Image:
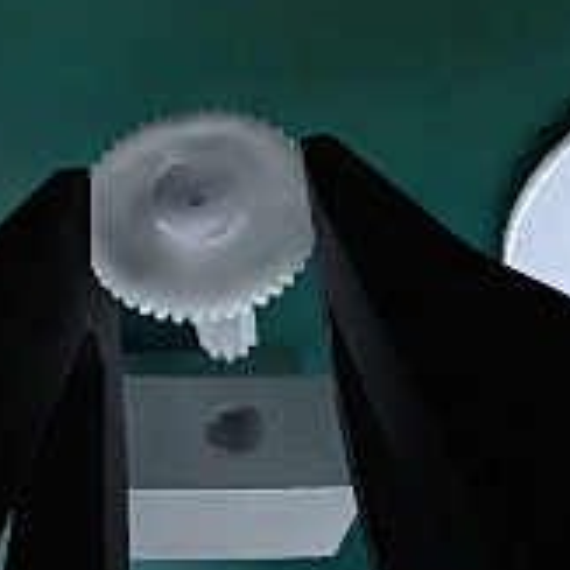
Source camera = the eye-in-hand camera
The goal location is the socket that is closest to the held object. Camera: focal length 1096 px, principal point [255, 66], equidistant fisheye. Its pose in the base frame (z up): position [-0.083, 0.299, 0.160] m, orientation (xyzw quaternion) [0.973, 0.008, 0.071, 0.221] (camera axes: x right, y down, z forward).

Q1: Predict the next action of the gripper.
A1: Swing the held object's rear end 9 deg right and 5 deg away from the camera, pivoting on its leading end. Shift the held object 2.5 mm right and 5.1 mm away from the camera. Then push it straight in.
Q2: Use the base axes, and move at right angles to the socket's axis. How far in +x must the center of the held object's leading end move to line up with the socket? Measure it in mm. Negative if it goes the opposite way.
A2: 3.7
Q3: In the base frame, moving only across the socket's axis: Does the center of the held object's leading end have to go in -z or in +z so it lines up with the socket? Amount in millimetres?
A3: 4.0 mm -z
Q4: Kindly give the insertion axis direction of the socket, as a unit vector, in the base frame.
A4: [0.00, -0.93, -0.37]
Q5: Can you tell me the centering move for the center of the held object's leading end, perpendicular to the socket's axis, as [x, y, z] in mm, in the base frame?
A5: [3.7, 1.6, -4.0]
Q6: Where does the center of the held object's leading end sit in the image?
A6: [228, 336]
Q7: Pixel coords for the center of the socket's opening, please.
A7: [234, 428]
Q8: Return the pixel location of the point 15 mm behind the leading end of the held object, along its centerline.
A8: [212, 267]
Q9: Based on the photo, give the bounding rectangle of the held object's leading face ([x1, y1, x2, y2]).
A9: [200, 311, 257, 361]
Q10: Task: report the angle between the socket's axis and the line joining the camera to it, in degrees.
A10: 24
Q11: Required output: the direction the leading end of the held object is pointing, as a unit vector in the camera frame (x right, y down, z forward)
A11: [0.08, 0.63, 0.77]
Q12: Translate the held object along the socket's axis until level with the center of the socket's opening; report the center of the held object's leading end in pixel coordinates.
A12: [209, 459]
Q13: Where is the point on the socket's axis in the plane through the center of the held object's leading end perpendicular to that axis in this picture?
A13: [258, 299]
